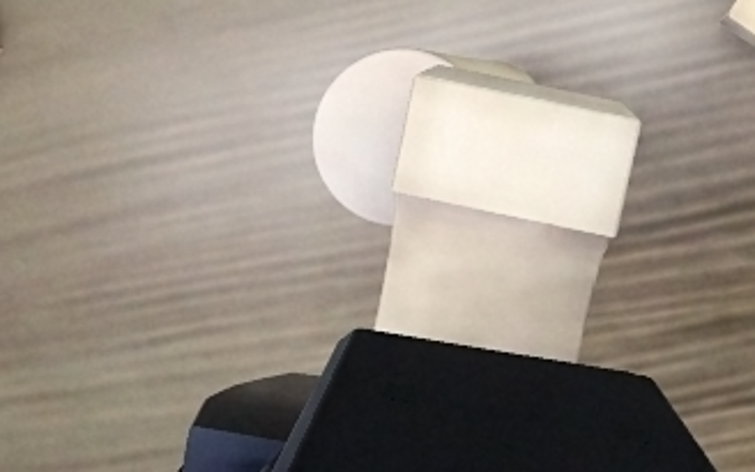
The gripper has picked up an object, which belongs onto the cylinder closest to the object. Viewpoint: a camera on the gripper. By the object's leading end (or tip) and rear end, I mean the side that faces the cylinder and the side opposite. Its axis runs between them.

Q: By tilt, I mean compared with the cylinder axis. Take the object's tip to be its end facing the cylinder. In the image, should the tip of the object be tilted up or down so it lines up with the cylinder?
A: down
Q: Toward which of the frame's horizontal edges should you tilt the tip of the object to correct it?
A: Toward the bottom edge
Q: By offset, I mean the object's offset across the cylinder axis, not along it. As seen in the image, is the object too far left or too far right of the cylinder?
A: Too far right
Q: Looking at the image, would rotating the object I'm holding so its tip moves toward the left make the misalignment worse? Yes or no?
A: Yes
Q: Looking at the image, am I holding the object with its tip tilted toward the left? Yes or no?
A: Yes
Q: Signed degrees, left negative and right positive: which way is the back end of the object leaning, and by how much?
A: +7°
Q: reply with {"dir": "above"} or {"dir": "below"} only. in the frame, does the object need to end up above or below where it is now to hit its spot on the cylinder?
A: {"dir": "above"}
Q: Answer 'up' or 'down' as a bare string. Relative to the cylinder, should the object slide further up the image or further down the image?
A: up
